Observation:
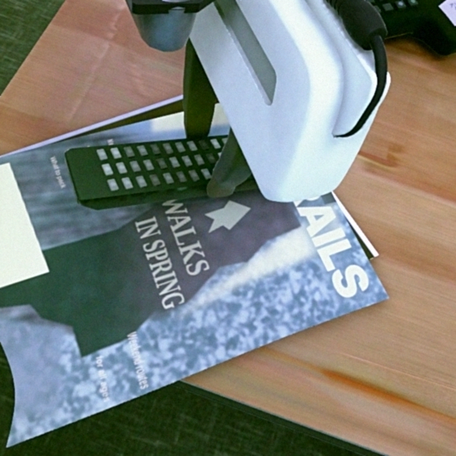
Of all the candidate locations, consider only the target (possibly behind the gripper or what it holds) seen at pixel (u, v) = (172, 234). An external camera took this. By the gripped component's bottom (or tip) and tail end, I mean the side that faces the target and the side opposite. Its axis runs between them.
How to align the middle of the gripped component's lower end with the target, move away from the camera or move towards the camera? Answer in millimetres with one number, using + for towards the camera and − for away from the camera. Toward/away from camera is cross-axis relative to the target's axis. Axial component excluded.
+35.4

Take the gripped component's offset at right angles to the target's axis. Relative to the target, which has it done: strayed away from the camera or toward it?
away

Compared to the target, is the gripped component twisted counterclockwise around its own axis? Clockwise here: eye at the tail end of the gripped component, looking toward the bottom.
No

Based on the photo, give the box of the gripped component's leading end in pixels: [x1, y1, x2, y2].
[78, 149, 273, 209]

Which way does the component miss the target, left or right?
right

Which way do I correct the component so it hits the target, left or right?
left

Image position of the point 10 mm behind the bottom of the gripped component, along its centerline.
[186, 168]

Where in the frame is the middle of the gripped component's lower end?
[183, 177]

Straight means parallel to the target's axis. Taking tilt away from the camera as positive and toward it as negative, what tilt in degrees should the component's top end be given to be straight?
-10°

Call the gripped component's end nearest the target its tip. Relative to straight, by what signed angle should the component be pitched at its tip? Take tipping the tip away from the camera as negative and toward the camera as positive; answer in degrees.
-10°

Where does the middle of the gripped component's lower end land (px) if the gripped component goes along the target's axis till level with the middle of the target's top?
[182, 193]

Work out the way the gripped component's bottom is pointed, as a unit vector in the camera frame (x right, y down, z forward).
[-0.28, 0.52, 0.81]
